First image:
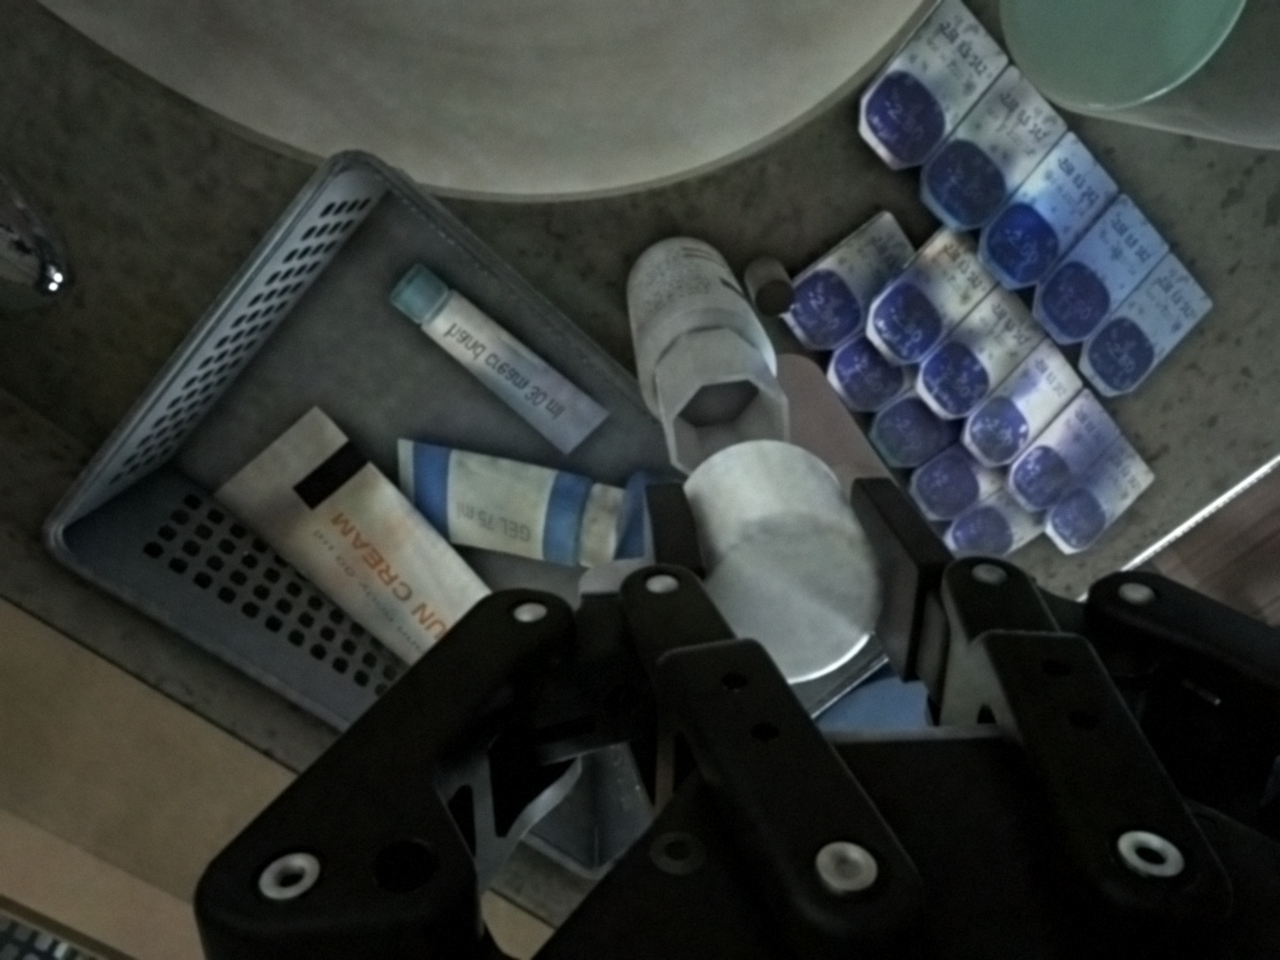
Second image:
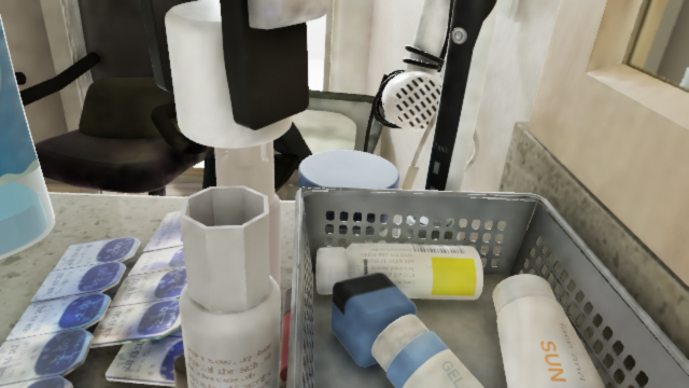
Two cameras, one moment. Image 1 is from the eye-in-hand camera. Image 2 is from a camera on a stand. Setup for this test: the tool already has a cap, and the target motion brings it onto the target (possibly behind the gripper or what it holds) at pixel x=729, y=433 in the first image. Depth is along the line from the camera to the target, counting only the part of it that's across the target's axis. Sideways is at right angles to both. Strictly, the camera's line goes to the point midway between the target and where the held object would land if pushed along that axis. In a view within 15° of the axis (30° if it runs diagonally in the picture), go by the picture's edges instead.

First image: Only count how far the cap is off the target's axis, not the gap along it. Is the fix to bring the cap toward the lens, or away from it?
Toward the lens, 8 mm.

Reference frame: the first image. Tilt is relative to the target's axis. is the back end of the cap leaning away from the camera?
no

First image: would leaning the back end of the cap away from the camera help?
yes

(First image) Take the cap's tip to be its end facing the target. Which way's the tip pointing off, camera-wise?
Away from the camera.
